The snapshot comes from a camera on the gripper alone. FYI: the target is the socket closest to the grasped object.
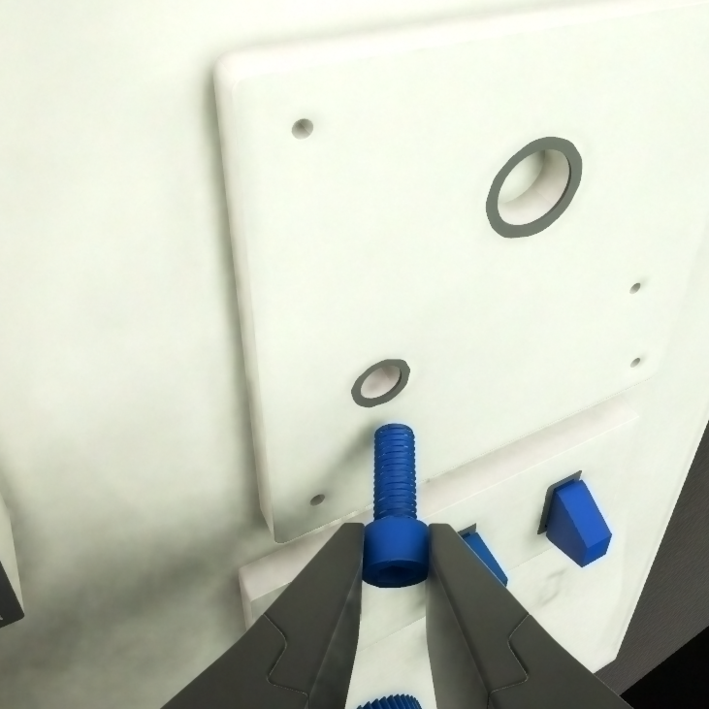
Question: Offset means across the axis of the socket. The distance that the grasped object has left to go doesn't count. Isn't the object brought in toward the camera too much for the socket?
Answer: No

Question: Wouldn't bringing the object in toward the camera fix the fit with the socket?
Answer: Yes

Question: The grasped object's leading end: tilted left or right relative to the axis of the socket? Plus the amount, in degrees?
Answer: right, 28°
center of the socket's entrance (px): [381, 383]
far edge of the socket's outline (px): [388, 394]
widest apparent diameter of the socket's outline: 47 px
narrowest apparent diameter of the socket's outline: 27 px
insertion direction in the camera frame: [-0.51, -0.53, 0.68]
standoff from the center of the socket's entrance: 5.4 mm
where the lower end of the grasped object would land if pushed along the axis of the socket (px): [382, 415]
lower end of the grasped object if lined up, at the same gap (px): [393, 401]
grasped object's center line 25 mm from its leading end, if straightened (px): [457, 532]
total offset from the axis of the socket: 10.0 mm
